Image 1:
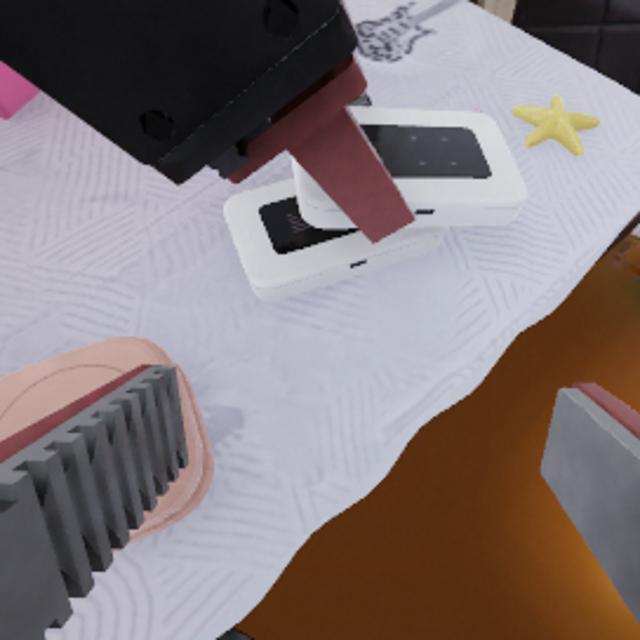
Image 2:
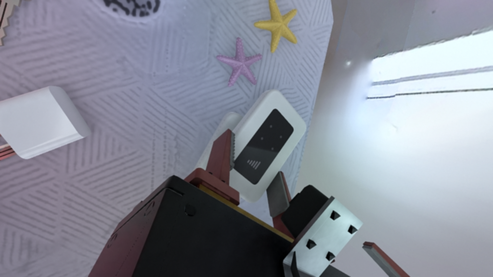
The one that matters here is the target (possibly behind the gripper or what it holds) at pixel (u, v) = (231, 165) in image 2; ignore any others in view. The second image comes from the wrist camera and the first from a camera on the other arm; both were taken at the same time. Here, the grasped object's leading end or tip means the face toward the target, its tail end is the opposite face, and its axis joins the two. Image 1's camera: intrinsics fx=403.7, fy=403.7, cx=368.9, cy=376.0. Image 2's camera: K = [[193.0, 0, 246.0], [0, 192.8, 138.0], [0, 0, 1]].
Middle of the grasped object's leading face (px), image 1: (402,179)
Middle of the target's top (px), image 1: (334,210)
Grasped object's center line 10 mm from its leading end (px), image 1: (408,159)
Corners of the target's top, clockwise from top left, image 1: (218,196), (401,146), (453,224), (252,289)
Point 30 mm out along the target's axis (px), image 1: (329,151)
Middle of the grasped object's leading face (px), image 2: (257,144)
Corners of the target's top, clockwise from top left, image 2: (232,109), (276,137), (231,215), (181,197)
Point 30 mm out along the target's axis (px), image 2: (241,176)
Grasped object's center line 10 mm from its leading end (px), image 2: (262,145)
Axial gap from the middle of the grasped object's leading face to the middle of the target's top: 12 mm
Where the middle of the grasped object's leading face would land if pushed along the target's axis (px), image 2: (252,141)
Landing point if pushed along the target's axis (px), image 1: (400,202)
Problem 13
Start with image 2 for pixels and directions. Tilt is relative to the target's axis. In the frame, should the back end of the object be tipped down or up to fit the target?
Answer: down
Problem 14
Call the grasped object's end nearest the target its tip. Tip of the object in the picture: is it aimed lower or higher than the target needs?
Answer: lower
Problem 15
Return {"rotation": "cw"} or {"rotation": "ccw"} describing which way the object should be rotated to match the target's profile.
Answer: {"rotation": "ccw"}
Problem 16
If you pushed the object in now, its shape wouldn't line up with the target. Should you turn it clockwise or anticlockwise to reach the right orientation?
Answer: Turn it anticlockwise.
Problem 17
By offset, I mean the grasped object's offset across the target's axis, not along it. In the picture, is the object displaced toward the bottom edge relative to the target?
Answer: No
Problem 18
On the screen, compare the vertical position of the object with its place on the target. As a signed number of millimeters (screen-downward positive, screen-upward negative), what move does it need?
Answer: +23 mm
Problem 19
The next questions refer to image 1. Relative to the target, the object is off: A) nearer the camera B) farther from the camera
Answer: B
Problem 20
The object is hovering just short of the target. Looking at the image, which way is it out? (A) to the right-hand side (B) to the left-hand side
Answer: A
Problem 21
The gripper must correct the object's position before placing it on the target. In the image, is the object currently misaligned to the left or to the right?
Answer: To the right
